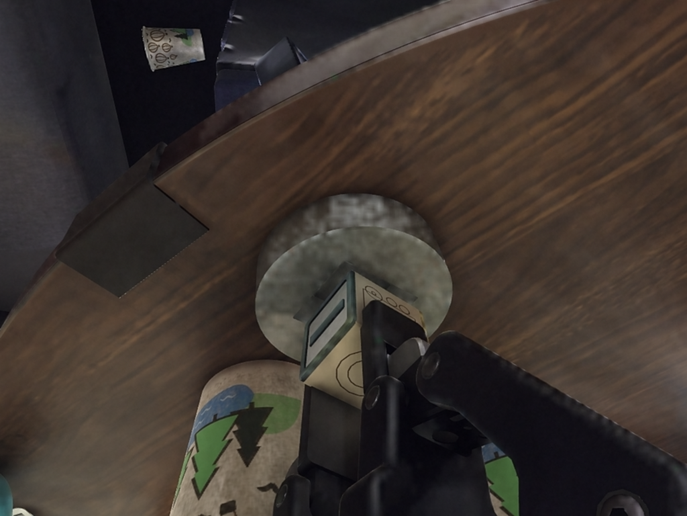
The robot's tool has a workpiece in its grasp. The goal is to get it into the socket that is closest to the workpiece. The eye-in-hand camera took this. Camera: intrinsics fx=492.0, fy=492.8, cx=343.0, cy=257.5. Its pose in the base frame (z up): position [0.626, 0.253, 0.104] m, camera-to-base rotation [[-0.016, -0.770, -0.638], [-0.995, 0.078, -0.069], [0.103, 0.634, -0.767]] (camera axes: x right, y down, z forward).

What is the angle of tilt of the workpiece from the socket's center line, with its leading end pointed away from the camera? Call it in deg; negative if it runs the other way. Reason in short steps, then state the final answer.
Leading end at (362, 317)
10 mm back along its center line: (363, 335)
If it were straight, that would be at (366, 339)
The difference has a component of 3.6 px towards the camera
At about 1.92 px/mm, that's 3.6 / 1.92 = 1.9 mm
Its rear end leans asin(1.9 / 10) = 11° that way, so its leading end points away from the camera
So: 11
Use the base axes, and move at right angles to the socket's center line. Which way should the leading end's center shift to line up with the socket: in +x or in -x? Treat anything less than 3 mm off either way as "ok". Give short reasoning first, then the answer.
Move right ≈ -2.0 mm, along [0.13, -0.99, 0.00]
Move away from the camera ≈ -0.1 mm, along [-0.99, -0.13, 0.00]
x: -2.0 × 0.13 + -0.1 × -0.99 = -0.2 mm
So: ok
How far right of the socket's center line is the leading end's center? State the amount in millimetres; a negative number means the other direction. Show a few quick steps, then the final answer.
Leading end at (362, 317), socket at (355, 307)
Gap along the axis ≈ 5.5 mm
Pushed straight in, it lands at (360, 307)
Its miss has a component of 5.5 px right
Scale that way ≈ 2.71 px/mm
Offset = 5.5 / 2.71 = 2.0 mm
So: 2.0
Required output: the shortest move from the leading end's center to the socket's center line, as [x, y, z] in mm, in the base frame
[-0.2, 2.0, 0.0]
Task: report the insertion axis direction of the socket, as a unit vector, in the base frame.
[0.00, 0.00, -1.00]
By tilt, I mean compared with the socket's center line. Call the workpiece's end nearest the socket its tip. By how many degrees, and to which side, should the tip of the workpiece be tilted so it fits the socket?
4° to the left
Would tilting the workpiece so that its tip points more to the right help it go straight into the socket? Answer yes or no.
no
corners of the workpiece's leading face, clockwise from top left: (351, 267), (422, 310), (373, 362), (304, 324)
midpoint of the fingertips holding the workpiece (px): (363, 351)
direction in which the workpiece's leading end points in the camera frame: [0.00, -0.49, 0.87]
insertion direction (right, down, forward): [-0.10, -0.63, 0.77]
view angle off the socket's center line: 46°
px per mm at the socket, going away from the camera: 1.9
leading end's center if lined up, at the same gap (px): (357, 318)
